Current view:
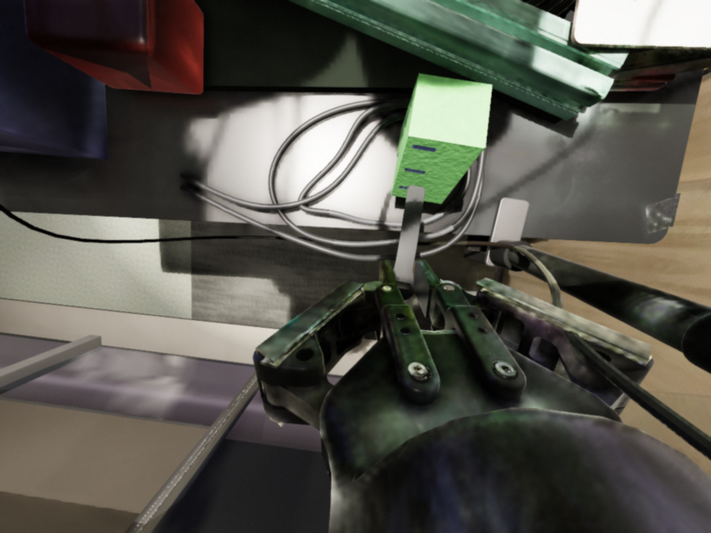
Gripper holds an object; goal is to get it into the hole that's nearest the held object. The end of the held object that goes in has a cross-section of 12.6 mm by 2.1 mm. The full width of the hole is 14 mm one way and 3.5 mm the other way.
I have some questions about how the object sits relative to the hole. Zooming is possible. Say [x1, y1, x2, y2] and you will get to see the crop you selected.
[370, 150, 480, 260]
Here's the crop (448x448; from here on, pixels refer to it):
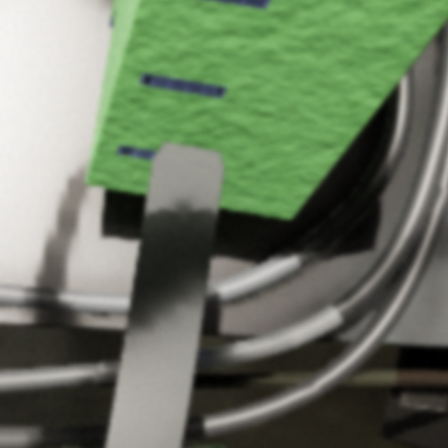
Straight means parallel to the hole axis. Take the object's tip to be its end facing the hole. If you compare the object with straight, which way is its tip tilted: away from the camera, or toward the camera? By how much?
Toward the camera, 3 degrees
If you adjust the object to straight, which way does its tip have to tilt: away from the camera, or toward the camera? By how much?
Away from the camera, 3 degrees
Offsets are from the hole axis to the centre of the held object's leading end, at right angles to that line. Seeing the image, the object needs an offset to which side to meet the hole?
The left
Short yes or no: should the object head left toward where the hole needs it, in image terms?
Yes
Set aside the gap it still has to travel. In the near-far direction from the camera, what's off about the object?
It's too near the camera.
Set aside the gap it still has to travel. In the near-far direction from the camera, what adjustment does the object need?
Move it farther from the camera.
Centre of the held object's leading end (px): (191, 147)
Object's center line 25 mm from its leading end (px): (169, 281)
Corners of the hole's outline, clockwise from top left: (146, 74), (223, 87), (218, 97), (143, 84)
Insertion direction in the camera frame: [0.19, -0.97, 0.18]
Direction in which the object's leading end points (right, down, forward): [0.18, -0.98, 0.12]
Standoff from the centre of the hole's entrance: 13.5 mm
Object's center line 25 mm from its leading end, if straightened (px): (171, 279)
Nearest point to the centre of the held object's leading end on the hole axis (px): (172, 153)
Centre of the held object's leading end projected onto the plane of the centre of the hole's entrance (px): (202, 78)
